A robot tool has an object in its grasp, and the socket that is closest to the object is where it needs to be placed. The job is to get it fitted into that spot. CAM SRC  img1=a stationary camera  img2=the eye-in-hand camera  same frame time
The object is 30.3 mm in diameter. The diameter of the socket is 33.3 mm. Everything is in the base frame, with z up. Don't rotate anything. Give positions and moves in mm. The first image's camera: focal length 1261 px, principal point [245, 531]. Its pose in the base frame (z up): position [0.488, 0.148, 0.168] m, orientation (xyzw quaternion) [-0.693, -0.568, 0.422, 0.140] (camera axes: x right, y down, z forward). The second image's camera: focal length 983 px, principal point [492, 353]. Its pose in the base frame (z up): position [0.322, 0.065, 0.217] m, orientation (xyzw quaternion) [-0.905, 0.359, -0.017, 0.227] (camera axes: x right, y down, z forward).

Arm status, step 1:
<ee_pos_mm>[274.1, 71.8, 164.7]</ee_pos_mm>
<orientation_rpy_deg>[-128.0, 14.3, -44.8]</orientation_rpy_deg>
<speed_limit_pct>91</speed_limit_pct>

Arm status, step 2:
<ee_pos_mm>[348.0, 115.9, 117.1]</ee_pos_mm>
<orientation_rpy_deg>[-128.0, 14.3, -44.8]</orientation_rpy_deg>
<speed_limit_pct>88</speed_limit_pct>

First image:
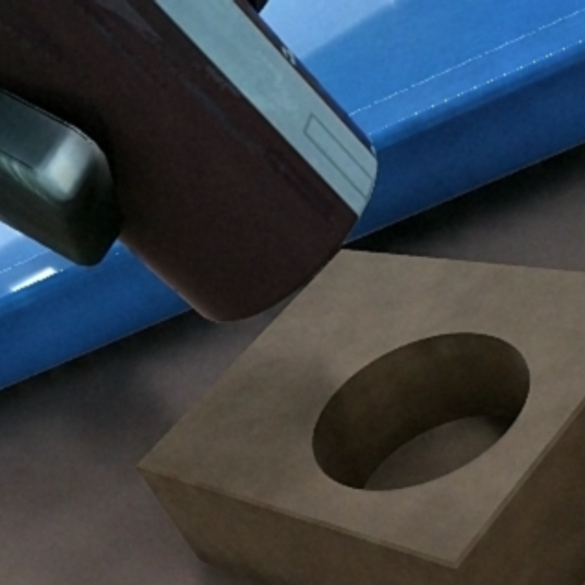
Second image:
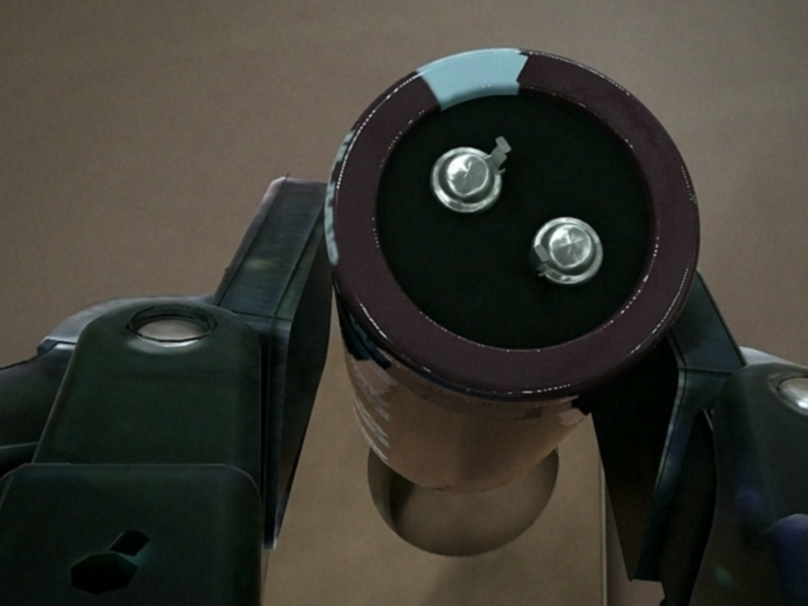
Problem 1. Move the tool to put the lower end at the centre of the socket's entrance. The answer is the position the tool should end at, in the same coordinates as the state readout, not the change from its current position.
[344.7, 120.9, 81.2]
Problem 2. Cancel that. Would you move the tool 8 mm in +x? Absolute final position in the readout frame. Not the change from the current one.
[356.0, 115.9, 117.1]
